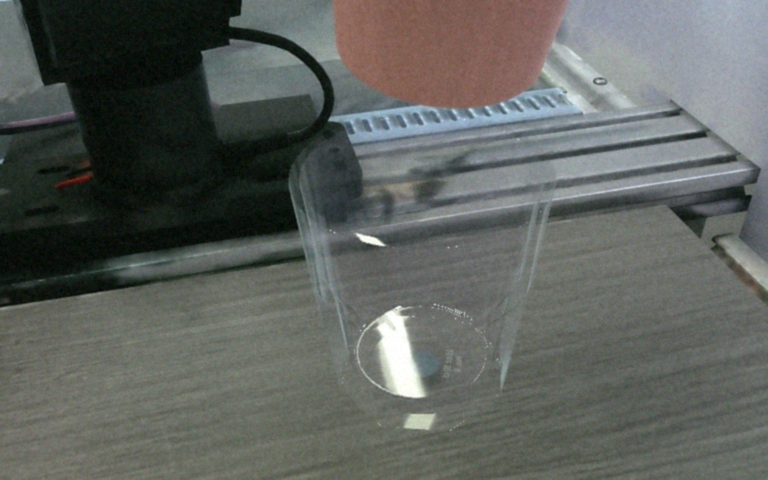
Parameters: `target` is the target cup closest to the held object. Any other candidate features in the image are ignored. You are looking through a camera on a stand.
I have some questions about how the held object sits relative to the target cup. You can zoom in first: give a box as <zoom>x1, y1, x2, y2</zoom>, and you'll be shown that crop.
<zoom>210, 0, 650, 440</zoom>
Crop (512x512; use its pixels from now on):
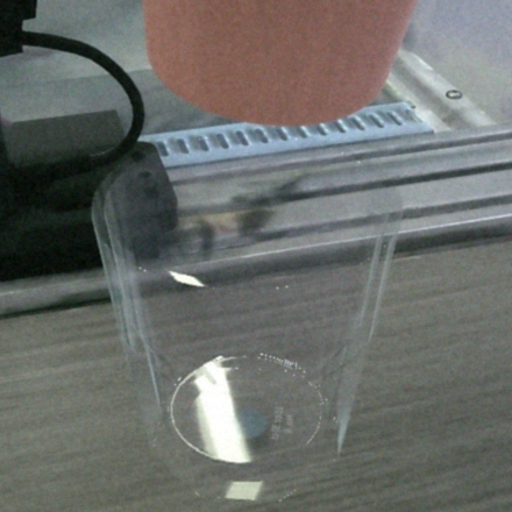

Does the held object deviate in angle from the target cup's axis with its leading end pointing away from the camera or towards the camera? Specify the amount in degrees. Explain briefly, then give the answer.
If it were straight, the held object would be seen about 69° from end-on
It's seen about 60° from end-on
Its top leans 69 - 60 = 9° towards the camera, so its leading end points away from the camera
Answer: 9° away

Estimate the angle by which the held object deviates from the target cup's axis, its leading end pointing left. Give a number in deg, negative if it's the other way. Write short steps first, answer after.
Leading end at [265, 63]
10 mm back along its center line: [271, 27]
If it were straight, that would be at [266, 25]
The difference has a component of 4.7 px right
At about 4.03 px/mm, that's 4.7 / 4.03 = 1.2 mm
Its top leans asin(1.2 / 10) = 7° that way, so its leading end points left
Answer: 7

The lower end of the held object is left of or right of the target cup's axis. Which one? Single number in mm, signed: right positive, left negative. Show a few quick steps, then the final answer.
Leading end at [265, 63], target cup at [245, 197]
Gap along the axis ≈ 34.1 mm
Pushed straight in, it lands at [263, 180]
Its miss has a component of 18.1 px right
Scale that way ≈ 3.62 px/mm
Offset = 18.1 / 3.62 = 5.0 mm
Answer: 5.0

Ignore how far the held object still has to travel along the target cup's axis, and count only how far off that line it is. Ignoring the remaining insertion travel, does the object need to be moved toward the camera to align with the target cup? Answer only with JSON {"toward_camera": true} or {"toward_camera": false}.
{"toward_camera": true}
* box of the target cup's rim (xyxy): [104, 135, 389, 280]
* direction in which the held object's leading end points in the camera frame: [-0.08, 0.71, 0.70]
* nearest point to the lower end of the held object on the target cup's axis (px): [245, 78]
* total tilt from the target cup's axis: 11°
